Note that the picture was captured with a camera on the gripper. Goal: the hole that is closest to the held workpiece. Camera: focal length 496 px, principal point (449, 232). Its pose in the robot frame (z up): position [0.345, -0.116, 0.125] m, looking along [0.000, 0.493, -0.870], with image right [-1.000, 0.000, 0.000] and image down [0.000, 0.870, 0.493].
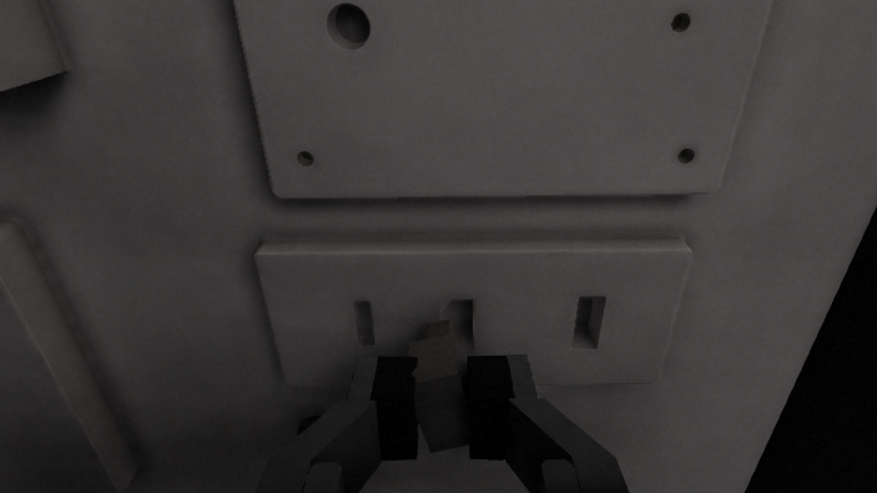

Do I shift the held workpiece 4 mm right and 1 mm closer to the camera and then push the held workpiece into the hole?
Not yet. Swing the held workpiece's back end 6° farther from the camera, pivoting on its leading end. Then make that move, and slide it straight in.
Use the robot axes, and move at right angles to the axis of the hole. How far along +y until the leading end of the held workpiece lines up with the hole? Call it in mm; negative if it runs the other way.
-2
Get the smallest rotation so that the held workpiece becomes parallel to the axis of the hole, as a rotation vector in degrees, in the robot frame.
[-6, 0, 0]
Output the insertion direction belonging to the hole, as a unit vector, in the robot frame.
[0.00, 0.00, -1.00]
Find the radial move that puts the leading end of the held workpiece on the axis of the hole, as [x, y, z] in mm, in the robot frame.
[-4.0, -1.5, 0.0]
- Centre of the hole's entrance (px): (457, 325)
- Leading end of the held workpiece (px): (443, 346)
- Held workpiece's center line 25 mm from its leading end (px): (443, 412)
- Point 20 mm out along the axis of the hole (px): (459, 377)
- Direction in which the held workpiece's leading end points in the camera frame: [-0.01, -0.40, 0.92]
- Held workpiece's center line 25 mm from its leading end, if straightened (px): (442, 420)
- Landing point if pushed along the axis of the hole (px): (444, 329)
